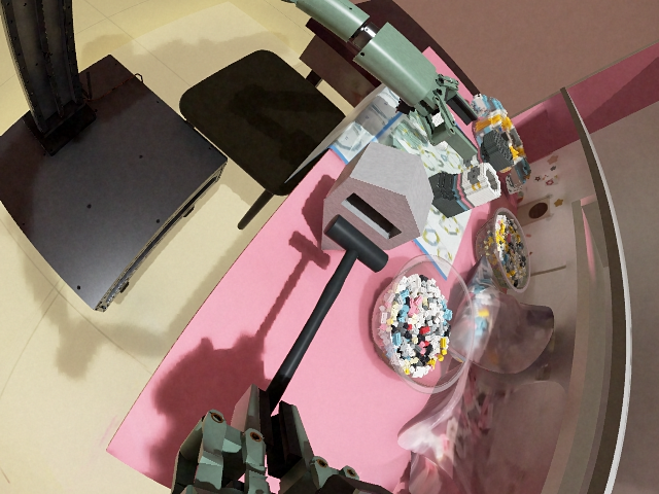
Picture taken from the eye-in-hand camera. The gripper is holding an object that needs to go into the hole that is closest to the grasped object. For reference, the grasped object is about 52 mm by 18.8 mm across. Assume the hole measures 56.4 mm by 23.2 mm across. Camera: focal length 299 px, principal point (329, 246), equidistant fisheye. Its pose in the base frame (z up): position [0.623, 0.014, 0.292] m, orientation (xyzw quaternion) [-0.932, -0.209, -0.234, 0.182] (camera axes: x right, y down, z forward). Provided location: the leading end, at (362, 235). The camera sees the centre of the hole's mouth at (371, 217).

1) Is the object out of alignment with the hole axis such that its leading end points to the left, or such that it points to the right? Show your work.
Leading end at (362, 235)
50 mm back along its center line: (332, 289)
If it were straight, that would be at (336, 289)
The difference has a component of 3.0 px to the left
At about 1.43 px/mm, that's 3.0 / 1.43 = 2.1 mm
Its back end leans asin(2.1 / 50) = 2° that way, so its leading end points to the right
=> Right

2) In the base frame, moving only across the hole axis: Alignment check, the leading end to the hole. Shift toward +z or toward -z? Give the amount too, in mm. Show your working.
Move to the right ≈ 0.9 mm, along [0.90, -0.13, 0.42]
Move further from the camera ≈ 16.6 mm, along [0.42, -0.06, -0.91]
z: 0.9 × 0.42 + 16.6 × -0.91 = -14.7 mm
=> -z, 14.7 mm

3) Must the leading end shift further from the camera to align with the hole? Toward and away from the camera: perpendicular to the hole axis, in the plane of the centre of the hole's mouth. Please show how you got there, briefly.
Leading end at (362, 235), hole at (371, 217)
Gap along the axis ≈ 32.3 mm
Pushed straight in, it lands at (375, 206)
Its miss has a component of 12.1 px nearer to the camera
Scale that way ≈ 0.73 px/mm
Offset = 12.1 / 0.73 = 16.6 mm
=> Yes

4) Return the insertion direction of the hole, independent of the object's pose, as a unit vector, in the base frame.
[0.14, 0.99, 0.00]

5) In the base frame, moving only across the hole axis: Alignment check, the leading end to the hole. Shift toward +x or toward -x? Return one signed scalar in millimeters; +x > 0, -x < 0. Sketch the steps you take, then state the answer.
Move to the right ≈ 0.9 mm, along [0.90, -0.13, 0.42]
Move further from the camera ≈ 16.6 mm, along [0.42, -0.06, -0.91]
x: 0.9 × 0.9 + 16.6 × 0.42 = 7.8 mm
=> 7.8

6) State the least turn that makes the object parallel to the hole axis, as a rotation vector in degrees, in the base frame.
[-4, 1, 1]

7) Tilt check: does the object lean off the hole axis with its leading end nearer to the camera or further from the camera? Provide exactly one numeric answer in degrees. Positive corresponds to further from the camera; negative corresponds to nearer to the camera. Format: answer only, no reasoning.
-4

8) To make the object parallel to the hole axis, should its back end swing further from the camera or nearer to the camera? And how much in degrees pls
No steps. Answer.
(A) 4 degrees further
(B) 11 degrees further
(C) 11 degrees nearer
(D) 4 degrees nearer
D

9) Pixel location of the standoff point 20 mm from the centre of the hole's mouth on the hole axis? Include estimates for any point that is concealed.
(363, 234)

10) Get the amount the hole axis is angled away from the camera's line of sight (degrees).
52 degrees

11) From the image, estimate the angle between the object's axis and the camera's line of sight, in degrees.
60 degrees

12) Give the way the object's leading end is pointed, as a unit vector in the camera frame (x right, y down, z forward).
[0.46, -0.78, 0.42]

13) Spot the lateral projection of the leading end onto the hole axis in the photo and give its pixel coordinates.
(358, 245)

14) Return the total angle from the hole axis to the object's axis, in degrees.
4 degrees
